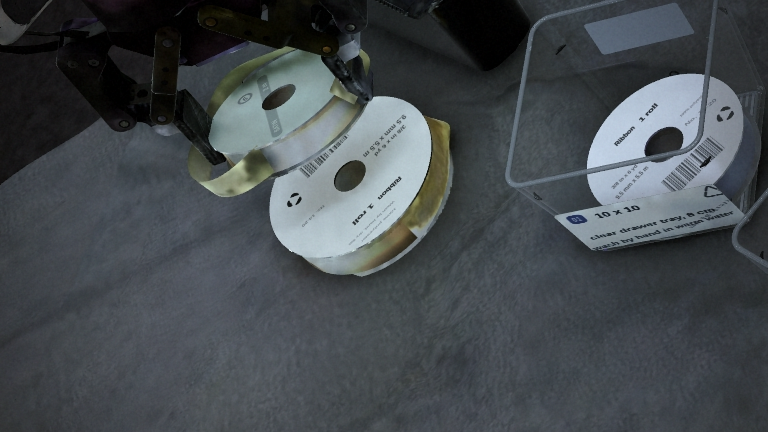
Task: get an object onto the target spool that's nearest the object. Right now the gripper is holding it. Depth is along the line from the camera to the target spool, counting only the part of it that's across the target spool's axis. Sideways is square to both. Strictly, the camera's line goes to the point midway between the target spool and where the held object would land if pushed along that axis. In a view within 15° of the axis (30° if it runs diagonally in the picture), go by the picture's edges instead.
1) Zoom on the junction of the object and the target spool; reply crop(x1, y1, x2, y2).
crop(140, 20, 520, 400)
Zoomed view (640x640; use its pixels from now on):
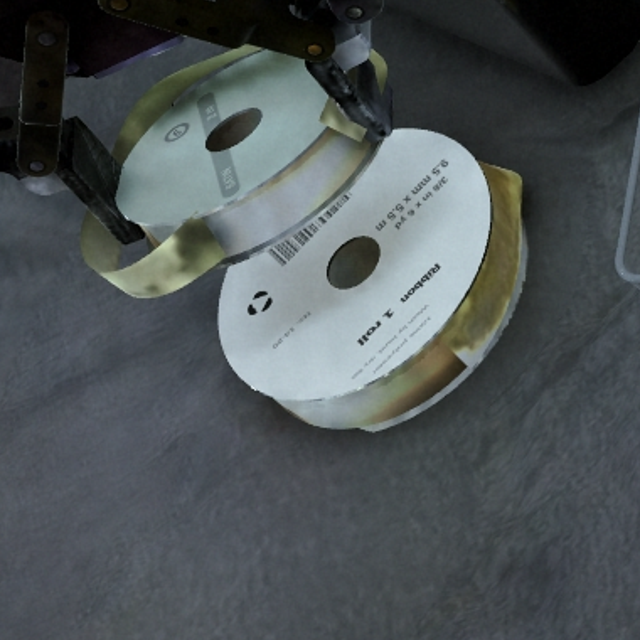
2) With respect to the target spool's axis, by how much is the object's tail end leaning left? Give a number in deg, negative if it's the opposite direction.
-8
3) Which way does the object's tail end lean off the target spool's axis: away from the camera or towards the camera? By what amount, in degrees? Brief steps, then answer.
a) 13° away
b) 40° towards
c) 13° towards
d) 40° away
Bottom at [267, 179]
30 mm back along its center line: [215, 103]
If it were straight, that would be at [212, 122]
The difference has a component of 13.9 px away from the camera
At about 2.07 px/mm, that's 13.9 / 2.07 = 6.7 mm
Its tail end leans asin(6.7 / 30) = 13° that way, so its bottom points towards the camera
Answer: a
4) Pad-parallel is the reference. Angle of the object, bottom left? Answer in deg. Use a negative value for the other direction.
0
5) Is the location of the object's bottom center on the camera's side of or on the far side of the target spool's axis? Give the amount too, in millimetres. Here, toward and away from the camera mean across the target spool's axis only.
0.0 mm
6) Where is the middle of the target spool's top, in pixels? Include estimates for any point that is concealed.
[351, 262]
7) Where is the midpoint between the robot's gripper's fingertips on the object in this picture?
[275, 186]
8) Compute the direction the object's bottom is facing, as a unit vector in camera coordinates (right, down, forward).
[0.50, 0.73, 0.47]
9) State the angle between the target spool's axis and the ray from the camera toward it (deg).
50
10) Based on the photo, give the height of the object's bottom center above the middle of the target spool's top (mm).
45.9
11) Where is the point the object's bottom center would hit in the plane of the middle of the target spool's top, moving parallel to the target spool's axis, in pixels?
[349, 264]
